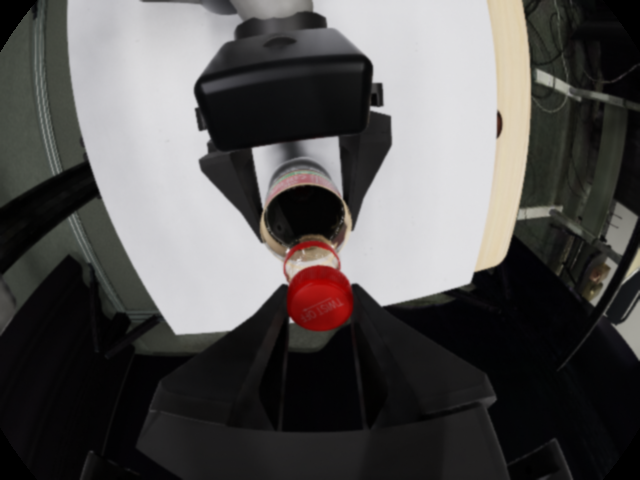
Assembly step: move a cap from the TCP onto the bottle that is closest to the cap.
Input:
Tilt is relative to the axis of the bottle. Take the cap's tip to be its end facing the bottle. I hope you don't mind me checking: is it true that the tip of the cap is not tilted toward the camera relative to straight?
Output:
Yes

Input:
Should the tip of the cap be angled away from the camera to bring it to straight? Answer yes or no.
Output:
no

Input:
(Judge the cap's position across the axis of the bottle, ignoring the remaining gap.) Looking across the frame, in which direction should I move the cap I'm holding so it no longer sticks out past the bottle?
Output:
To the left.

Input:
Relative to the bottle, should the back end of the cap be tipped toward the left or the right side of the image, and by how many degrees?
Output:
Toward the right side, 5 degrees

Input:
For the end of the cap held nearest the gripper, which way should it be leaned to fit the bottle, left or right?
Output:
right
